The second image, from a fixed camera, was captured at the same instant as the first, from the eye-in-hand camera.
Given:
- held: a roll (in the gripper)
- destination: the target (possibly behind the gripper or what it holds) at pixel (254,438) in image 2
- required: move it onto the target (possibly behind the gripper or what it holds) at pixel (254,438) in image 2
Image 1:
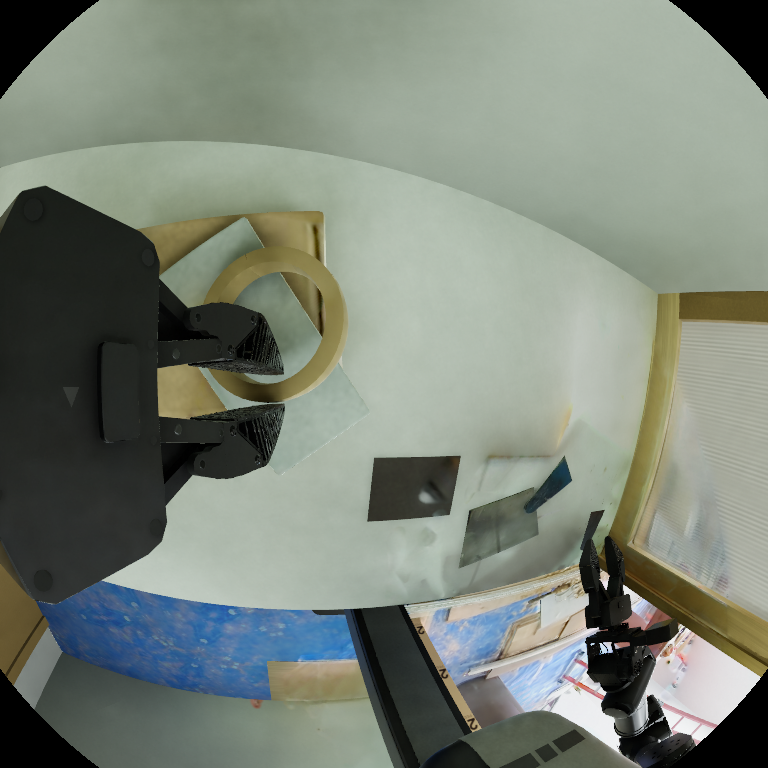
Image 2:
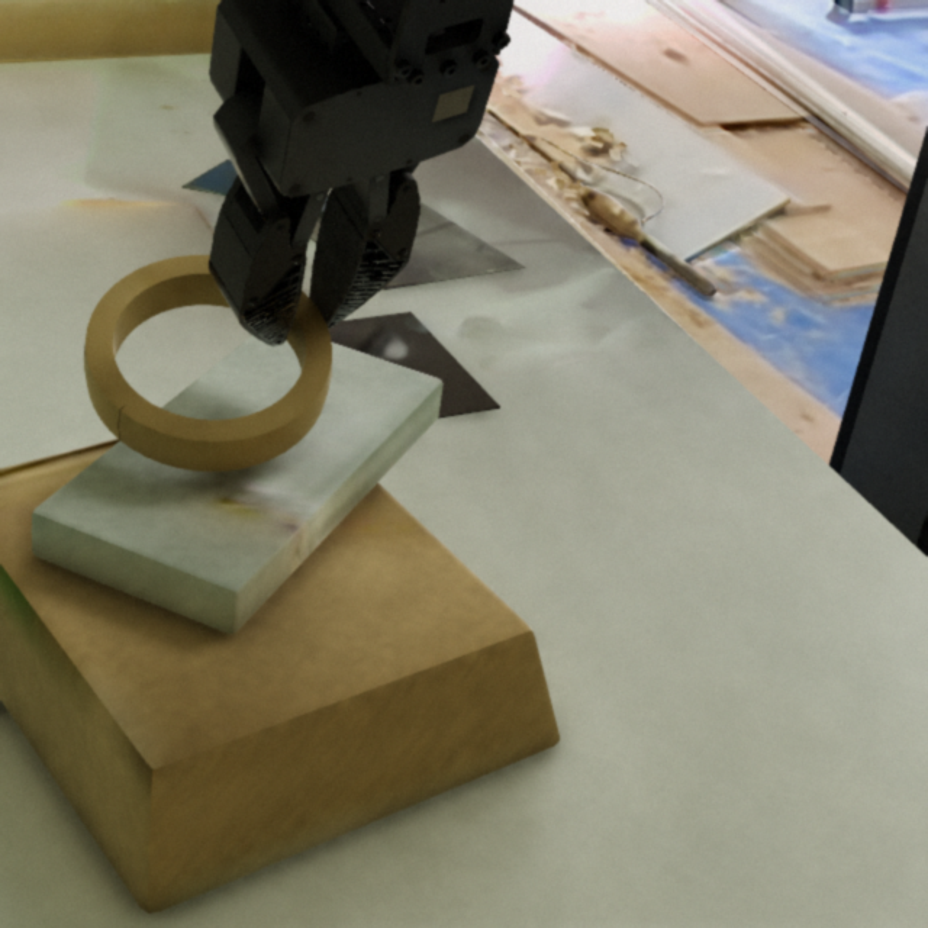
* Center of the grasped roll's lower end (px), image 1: (276, 326)
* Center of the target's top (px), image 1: (255, 347)
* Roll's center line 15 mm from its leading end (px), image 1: (267, 322)
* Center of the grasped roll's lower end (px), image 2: (208, 376)
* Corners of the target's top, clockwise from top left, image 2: (29, 510), (269, 318), (444, 377), (236, 591)
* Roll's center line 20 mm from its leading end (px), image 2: (210, 343)
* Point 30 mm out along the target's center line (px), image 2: (259, 375)
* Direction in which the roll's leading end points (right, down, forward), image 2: [-0.16, 0.60, 0.79]
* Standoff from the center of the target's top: 23.1 mm
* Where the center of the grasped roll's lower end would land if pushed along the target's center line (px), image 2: (206, 424)
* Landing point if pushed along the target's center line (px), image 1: (278, 327)
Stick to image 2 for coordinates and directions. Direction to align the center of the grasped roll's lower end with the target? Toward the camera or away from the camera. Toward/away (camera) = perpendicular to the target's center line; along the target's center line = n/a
Toward
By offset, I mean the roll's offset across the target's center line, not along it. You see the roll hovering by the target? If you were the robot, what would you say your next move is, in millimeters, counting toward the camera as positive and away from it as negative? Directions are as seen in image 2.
+8.5 mm
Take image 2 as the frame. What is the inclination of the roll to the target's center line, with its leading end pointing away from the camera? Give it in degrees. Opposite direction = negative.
19
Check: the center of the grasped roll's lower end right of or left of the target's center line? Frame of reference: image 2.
Left
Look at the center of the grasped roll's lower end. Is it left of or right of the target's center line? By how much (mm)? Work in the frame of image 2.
Left, 20.1 mm
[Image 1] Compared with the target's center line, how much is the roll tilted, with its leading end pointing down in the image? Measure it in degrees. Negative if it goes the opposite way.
8
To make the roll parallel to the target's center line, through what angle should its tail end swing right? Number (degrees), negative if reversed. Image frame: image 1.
17
